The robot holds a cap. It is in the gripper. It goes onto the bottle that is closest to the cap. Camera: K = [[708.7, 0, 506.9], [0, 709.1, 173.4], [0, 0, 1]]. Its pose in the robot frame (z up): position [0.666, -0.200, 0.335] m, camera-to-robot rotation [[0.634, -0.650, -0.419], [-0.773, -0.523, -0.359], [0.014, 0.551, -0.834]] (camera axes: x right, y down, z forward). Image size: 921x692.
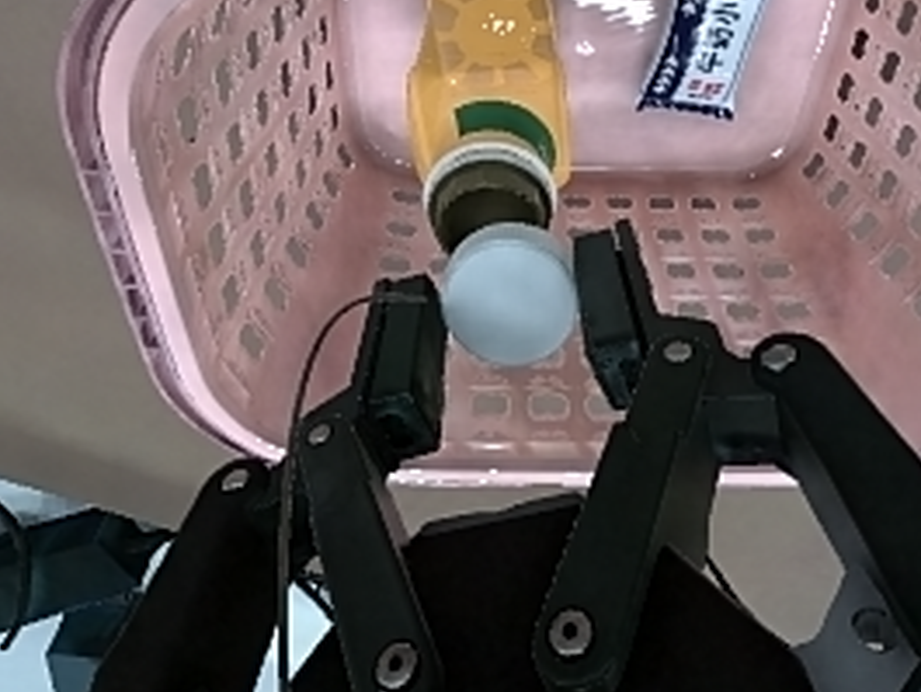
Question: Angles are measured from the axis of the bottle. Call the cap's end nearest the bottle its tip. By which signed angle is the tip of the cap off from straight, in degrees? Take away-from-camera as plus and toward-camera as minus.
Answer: +19°

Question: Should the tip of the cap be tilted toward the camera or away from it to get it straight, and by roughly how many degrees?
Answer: Toward the camera, 19°
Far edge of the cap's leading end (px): (510, 348)

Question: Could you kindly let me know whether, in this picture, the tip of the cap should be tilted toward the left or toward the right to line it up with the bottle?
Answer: The tip should be tilted toward the left.

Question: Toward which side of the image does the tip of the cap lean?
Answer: Right
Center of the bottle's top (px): (489, 229)

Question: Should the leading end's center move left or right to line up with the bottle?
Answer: Left

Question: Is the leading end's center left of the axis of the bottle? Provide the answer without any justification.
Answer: No
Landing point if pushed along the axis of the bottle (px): (511, 254)

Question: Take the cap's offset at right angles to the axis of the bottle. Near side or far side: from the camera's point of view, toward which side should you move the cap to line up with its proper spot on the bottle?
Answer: Near side

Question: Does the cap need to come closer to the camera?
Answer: Yes.
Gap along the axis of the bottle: 14.1 mm
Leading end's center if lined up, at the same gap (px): (489, 260)

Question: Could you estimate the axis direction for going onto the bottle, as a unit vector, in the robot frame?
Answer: [0.00, 0.00, -1.00]

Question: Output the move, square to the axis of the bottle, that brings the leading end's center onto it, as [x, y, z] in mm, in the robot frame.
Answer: [3.6, 11.2, 0.0]
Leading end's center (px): (512, 286)
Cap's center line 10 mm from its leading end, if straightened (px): (512, 311)
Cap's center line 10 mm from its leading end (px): (509, 301)
